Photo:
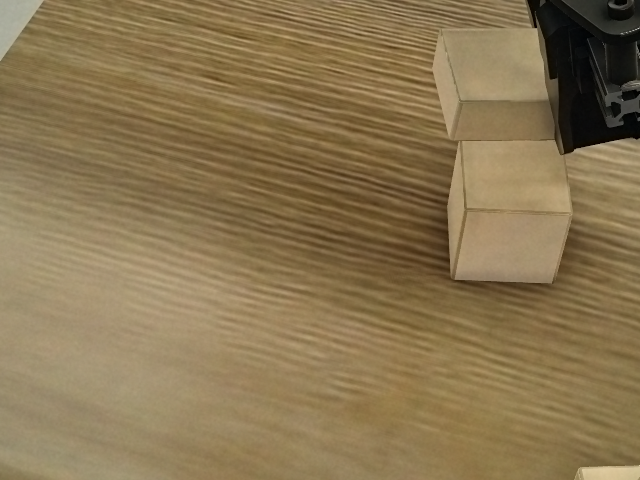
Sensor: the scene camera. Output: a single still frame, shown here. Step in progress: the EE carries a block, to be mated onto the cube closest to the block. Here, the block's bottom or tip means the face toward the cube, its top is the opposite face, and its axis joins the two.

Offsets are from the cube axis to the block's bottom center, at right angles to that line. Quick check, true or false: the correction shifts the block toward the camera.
True
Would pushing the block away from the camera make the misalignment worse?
Yes
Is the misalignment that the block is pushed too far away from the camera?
Yes
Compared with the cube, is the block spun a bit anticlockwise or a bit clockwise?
anticlockwise
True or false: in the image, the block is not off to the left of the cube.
True
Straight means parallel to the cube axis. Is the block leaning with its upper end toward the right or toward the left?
Its upper end is leaning toward the right.
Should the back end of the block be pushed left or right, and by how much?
Left, 3°
